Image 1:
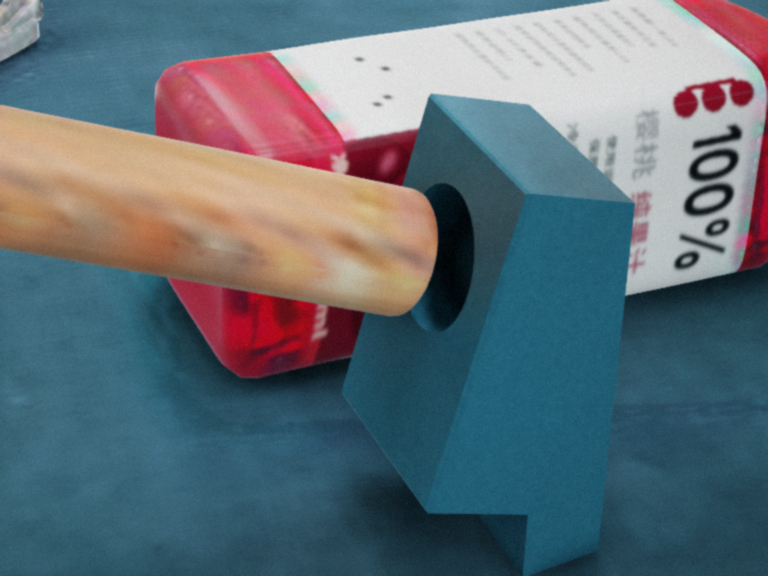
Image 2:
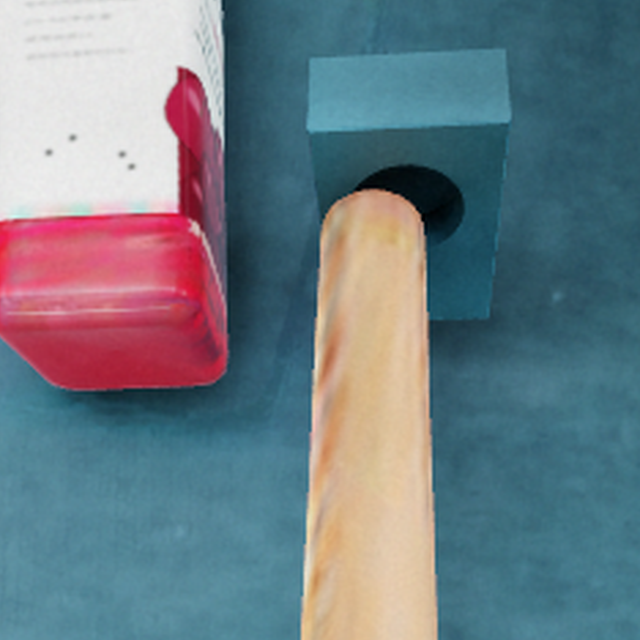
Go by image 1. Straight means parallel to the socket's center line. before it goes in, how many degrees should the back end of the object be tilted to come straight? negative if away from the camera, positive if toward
-3.0°
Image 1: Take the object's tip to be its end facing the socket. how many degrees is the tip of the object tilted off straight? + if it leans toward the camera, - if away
-3.0°
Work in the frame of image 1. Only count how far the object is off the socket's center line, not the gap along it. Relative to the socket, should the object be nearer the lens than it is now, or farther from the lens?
Nearer
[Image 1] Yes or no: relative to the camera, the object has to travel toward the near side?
Yes
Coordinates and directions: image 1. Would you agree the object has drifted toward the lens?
No
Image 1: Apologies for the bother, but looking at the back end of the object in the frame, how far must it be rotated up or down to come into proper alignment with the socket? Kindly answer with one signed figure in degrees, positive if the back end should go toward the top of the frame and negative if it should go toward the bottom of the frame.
-5.6°
